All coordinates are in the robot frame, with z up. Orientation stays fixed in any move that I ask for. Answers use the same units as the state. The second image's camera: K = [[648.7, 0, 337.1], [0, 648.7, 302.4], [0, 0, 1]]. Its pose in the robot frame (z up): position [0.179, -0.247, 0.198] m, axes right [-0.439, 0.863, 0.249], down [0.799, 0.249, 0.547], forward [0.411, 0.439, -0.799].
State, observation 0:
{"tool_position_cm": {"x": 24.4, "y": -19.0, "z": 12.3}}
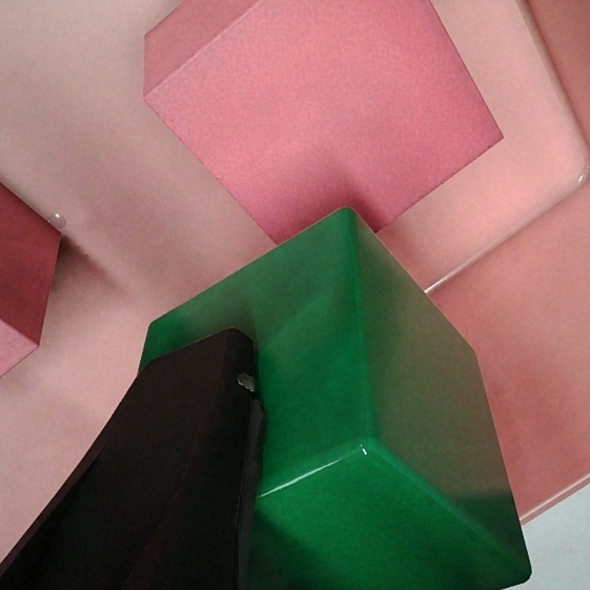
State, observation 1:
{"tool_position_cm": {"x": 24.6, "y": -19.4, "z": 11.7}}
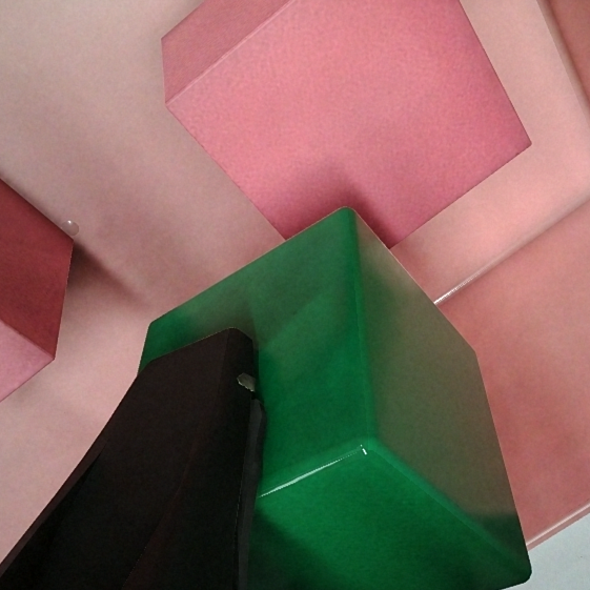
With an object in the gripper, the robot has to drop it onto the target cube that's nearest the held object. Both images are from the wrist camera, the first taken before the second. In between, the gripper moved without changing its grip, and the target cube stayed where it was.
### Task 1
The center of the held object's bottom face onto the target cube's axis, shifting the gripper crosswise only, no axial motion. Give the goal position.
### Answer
{"x": 20.9, "y": -19.4, "z": 11.7}

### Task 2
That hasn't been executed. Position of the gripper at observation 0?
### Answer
{"x": 24.4, "y": -19.0, "z": 12.3}

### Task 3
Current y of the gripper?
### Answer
-19.4 cm
